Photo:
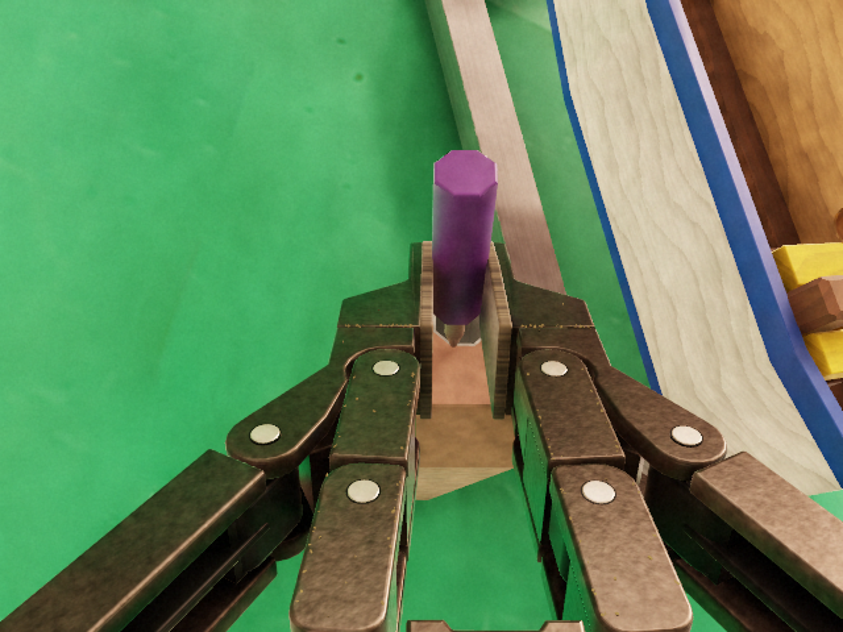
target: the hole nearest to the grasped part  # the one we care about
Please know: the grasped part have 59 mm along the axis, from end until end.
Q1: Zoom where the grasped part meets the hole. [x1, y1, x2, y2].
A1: [320, 190, 570, 440]
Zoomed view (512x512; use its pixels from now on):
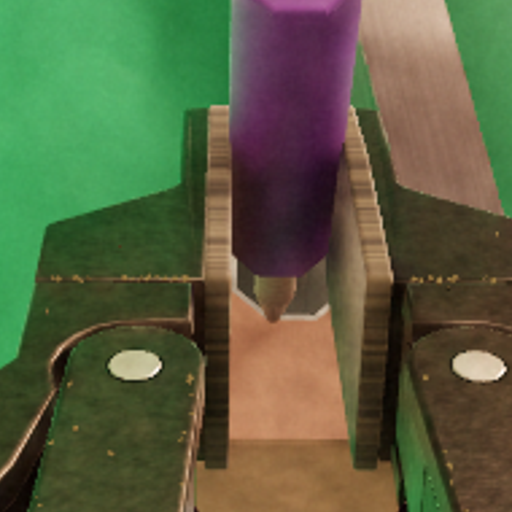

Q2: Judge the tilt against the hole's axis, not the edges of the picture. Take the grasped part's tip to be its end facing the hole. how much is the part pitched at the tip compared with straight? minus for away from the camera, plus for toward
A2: -5.0°

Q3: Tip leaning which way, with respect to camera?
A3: Away from the camera.

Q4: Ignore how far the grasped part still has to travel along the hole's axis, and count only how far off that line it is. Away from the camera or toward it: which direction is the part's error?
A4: Toward the camera.

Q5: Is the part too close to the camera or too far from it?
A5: Too close
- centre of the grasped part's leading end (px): (272, 317)
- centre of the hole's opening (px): (290, 271)
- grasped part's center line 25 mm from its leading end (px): (281, 192)
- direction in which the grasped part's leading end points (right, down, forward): [0.00, 0.54, 0.84]
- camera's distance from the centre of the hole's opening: 19.1 cm

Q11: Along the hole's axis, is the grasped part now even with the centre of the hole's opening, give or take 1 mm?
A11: yes
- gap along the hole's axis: 0.04 cm
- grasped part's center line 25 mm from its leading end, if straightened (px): (282, 175)
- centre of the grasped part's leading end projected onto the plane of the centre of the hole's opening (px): (272, 319)
